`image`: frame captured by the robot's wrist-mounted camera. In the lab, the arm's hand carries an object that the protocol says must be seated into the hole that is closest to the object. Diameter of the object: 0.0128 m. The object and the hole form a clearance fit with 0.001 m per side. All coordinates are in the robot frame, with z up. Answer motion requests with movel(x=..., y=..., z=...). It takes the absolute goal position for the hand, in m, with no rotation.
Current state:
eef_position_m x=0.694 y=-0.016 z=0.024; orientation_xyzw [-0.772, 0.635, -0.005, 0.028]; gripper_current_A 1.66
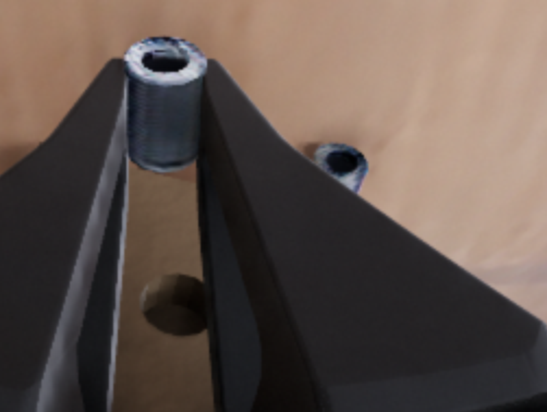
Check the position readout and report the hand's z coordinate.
0.024 m
